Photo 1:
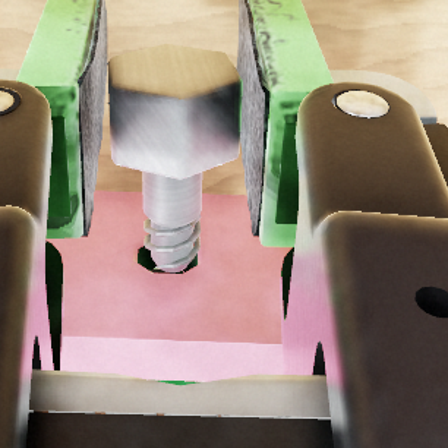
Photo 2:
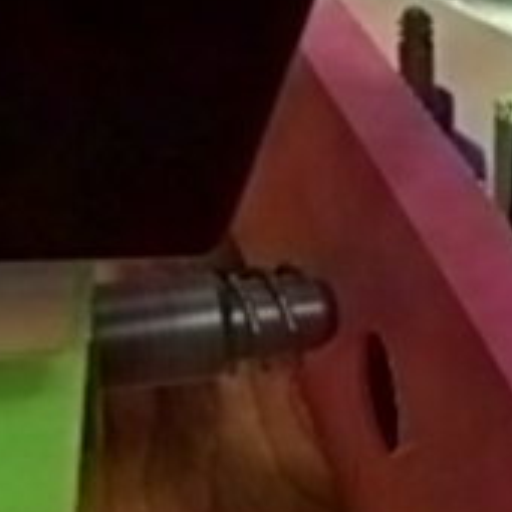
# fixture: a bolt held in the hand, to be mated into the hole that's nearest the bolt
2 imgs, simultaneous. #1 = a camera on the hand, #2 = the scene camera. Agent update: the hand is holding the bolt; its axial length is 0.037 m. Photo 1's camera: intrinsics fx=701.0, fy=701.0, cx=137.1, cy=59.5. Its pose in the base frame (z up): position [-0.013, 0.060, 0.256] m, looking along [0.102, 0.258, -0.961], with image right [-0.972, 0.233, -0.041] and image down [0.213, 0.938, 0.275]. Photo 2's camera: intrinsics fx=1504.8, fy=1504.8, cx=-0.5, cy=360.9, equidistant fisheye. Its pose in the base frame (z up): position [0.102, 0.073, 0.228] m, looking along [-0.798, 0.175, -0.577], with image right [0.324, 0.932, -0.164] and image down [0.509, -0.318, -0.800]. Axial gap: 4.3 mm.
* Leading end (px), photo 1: (172, 264)
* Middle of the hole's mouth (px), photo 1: (167, 253)
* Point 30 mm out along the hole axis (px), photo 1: (171, 105)
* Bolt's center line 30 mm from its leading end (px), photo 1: (172, 107)
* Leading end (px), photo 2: (331, 309)
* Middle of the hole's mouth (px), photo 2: (377, 392)
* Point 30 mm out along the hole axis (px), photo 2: (67, 443)
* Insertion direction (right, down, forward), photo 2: [0.99, -0.16, -0.01]
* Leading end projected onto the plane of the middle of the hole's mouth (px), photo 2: (376, 302)
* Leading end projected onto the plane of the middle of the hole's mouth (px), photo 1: (171, 285)
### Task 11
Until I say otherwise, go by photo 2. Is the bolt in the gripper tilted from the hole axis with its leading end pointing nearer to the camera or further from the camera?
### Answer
Further
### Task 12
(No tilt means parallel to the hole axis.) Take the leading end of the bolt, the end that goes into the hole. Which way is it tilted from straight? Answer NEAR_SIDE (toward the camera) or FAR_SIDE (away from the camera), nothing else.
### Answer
FAR_SIDE
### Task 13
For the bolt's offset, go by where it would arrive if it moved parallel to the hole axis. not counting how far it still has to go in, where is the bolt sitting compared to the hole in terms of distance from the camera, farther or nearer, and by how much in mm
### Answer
nearer, 5.4 mm
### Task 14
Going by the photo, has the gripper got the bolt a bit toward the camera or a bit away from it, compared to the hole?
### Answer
A bit toward the camera, 5.4 mm.
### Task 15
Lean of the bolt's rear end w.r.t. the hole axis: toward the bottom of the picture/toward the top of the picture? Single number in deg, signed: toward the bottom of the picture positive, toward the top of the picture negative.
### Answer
-2
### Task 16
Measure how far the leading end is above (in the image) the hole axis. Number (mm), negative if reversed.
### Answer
8.3
